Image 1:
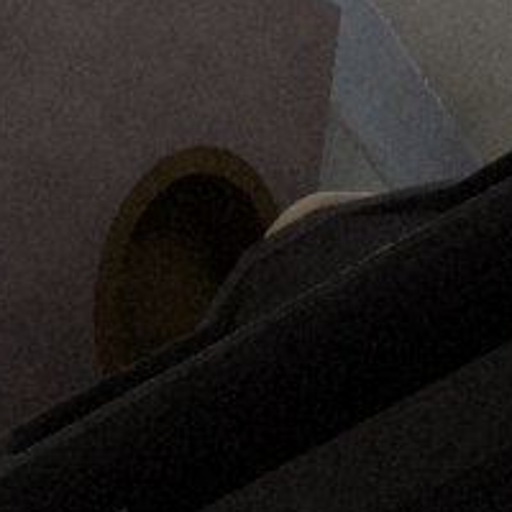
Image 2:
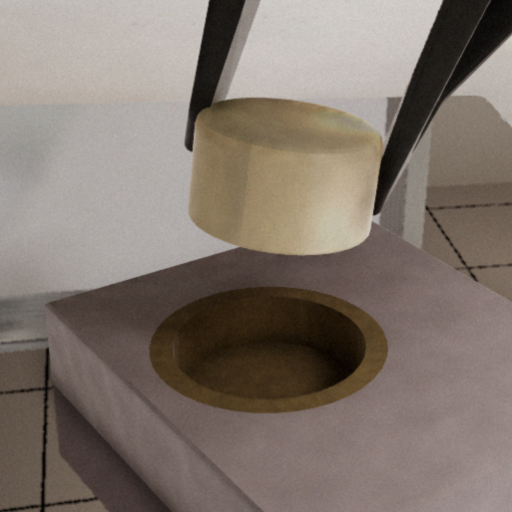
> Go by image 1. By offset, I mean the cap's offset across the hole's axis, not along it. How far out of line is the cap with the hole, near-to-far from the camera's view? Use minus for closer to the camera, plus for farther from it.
-1.9 mm
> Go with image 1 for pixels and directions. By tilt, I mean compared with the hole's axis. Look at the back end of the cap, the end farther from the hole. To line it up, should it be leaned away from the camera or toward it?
Away
